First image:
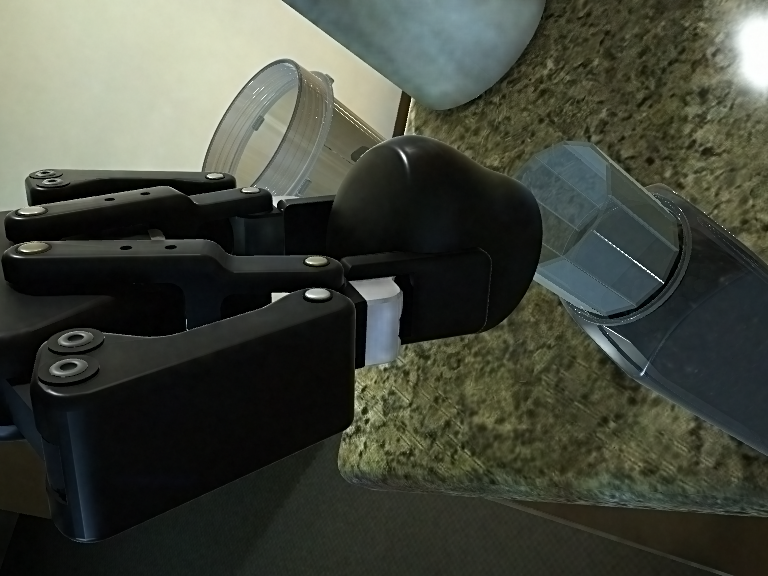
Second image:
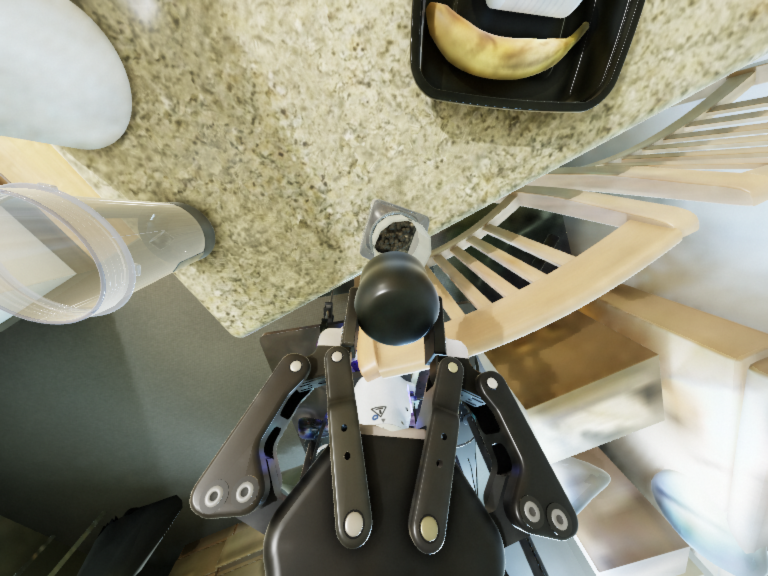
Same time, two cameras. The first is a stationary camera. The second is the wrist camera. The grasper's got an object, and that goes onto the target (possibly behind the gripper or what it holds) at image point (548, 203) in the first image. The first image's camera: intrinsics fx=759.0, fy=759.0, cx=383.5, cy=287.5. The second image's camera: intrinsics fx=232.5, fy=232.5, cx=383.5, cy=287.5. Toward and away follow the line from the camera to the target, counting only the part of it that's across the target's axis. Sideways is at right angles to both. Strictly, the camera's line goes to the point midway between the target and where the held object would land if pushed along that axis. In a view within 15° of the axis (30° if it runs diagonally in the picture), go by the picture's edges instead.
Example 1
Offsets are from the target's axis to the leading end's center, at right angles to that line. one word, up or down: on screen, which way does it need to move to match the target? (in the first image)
up
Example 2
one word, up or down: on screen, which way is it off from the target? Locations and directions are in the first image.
down
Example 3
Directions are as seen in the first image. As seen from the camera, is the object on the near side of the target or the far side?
far
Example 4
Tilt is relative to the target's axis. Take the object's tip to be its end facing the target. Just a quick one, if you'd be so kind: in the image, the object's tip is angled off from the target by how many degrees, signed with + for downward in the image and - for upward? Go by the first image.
-9.6°
